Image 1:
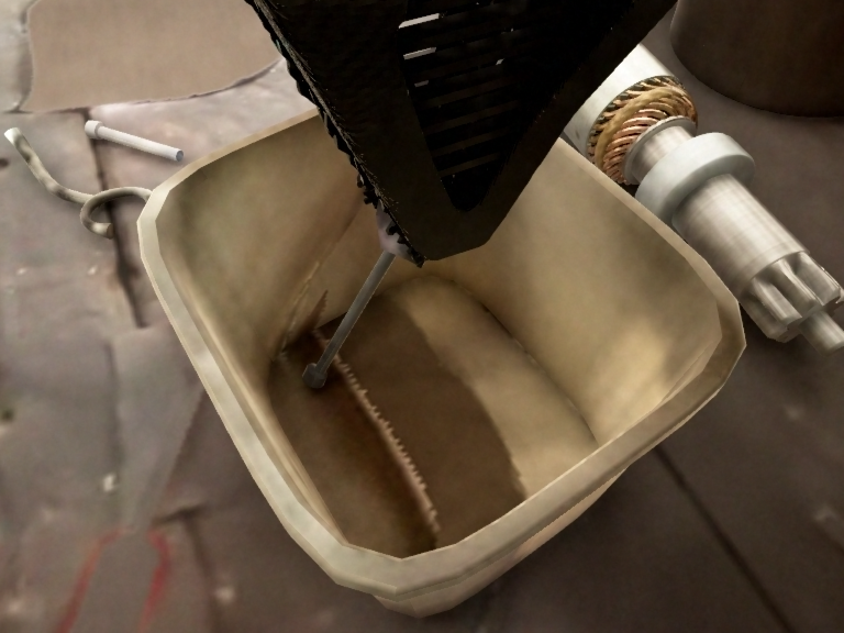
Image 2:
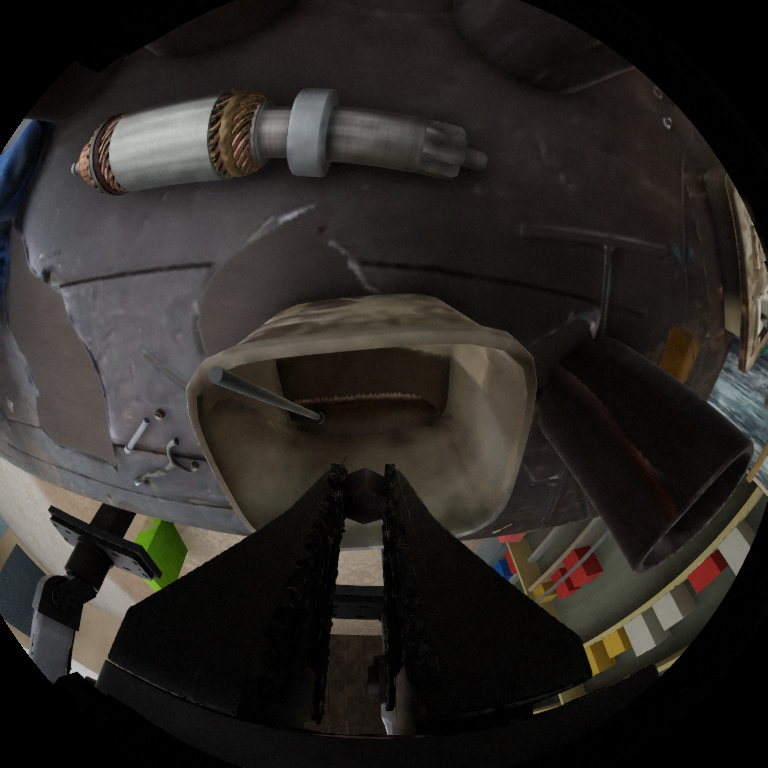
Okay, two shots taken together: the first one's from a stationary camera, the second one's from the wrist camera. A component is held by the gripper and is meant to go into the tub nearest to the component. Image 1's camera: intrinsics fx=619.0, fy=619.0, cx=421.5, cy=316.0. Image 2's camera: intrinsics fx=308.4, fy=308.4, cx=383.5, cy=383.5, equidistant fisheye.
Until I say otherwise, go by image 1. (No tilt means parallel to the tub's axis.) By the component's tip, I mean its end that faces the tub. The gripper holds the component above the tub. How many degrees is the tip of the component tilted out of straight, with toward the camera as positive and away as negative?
+4°
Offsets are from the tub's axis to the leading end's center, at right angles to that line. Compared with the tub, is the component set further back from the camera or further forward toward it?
Further back
